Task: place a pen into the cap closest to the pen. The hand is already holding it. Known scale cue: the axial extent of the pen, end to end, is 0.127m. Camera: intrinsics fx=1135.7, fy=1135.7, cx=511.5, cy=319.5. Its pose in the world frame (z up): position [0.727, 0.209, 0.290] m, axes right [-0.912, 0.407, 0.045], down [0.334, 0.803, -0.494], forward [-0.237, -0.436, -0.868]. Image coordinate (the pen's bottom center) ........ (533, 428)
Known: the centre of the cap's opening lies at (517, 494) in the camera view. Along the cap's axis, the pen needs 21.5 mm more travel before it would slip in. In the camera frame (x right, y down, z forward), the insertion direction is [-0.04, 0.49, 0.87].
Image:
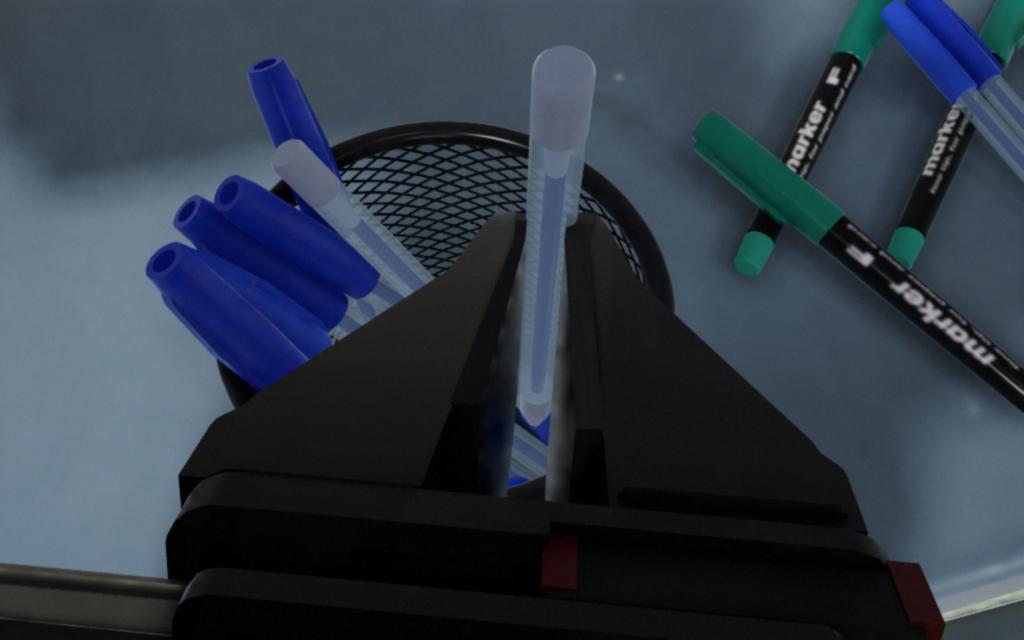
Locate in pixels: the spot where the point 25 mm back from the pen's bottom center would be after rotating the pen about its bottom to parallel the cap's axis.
(541, 376)

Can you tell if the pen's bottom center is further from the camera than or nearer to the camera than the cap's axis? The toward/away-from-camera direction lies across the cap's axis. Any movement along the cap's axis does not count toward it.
further

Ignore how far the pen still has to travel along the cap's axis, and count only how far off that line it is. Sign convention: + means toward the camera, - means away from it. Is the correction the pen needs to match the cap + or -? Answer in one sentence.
The correction is +.

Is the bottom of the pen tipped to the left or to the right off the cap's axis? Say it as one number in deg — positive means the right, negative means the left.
1

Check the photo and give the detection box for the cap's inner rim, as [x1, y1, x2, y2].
[501, 479, 534, 510]

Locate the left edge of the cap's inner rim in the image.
(501, 492)

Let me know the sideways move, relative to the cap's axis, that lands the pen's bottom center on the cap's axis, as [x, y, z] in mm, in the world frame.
[5.1, 5.6, 0.0]

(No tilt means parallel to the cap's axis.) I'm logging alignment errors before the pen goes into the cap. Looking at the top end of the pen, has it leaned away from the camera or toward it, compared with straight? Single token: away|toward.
toward

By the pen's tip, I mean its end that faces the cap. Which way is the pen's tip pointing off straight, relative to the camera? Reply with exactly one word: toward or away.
away

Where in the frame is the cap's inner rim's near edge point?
(515, 510)

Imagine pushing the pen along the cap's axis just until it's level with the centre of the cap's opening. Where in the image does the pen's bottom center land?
(528, 466)

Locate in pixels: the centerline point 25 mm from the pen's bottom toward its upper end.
(537, 386)

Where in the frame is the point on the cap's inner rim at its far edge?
(520, 479)

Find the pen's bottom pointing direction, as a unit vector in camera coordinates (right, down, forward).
[-0.01, 0.42, 0.91]

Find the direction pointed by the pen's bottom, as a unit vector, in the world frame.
[-0.07, -0.06, -1.00]
